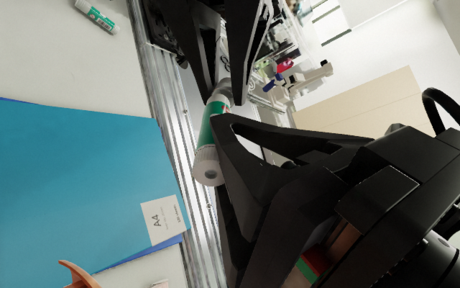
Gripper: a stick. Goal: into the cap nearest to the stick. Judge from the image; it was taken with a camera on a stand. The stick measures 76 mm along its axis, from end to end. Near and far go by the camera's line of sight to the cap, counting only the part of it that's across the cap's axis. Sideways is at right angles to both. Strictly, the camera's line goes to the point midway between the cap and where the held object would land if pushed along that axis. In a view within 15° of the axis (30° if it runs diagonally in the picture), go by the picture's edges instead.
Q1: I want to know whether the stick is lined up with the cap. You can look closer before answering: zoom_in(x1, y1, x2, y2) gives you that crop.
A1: zoom_in(150, 60, 250, 160)
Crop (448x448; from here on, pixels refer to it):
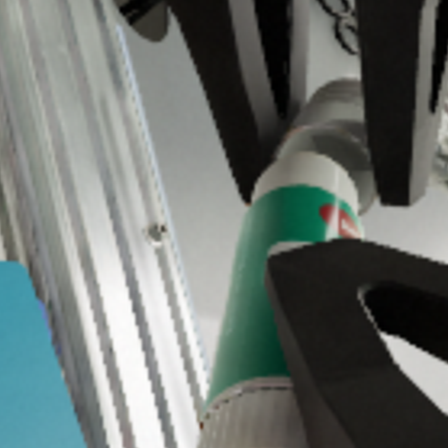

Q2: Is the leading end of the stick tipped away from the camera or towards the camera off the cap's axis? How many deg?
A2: away, 9°

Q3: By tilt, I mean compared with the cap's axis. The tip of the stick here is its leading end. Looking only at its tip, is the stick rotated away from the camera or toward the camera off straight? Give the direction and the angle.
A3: Away from the camera, 9°

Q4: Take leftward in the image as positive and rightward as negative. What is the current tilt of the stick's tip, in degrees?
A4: 12°

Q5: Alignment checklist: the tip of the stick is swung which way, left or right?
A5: left

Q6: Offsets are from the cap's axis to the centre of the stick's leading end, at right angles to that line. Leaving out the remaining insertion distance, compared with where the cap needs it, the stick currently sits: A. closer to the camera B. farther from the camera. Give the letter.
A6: A

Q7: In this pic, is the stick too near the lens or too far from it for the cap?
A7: Too near

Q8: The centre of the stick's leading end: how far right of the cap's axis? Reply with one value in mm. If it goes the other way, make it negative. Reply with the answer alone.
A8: -1

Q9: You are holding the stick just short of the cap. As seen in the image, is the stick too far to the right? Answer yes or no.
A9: No

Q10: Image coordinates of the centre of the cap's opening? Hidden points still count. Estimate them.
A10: (325, 175)

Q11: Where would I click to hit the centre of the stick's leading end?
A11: (306, 193)

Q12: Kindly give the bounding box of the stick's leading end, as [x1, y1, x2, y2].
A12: [259, 149, 353, 234]

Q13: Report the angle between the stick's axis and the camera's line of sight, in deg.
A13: 27°

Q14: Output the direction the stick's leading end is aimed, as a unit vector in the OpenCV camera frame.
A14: [0.01, -0.60, 0.80]

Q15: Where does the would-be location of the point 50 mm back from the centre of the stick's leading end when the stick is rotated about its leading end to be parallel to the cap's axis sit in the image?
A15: (194, 375)

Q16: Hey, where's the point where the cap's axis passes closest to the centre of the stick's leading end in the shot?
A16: (309, 202)

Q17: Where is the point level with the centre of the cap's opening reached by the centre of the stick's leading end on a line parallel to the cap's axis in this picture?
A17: (323, 165)
